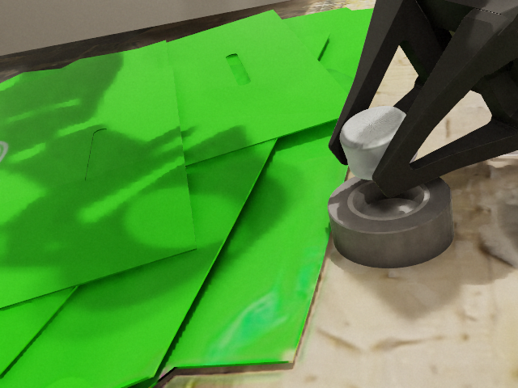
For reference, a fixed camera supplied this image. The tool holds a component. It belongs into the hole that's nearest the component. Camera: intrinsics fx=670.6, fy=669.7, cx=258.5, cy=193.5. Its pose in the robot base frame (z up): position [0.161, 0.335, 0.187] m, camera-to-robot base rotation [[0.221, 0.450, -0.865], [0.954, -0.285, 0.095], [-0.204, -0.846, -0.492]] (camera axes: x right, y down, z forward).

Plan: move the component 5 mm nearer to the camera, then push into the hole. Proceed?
Not yet. Tilt the component's top 9° to the right and 7° further from the camera, pivoting on its leading end. Then make that move, and slide it straight in.
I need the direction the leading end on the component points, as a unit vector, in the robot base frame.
[-0.06, 0.19, -0.98]
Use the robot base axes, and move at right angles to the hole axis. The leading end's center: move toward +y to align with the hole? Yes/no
No
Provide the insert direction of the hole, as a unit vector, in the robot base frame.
[0.00, 0.00, -1.00]
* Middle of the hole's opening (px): [387, 197]
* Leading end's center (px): [383, 157]
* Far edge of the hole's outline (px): [385, 179]
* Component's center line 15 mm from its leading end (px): [373, 130]
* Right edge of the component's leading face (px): [417, 147]
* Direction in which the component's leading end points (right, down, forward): [0.37, 0.74, 0.55]
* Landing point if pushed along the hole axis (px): [387, 192]
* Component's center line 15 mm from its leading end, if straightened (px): [379, 127]
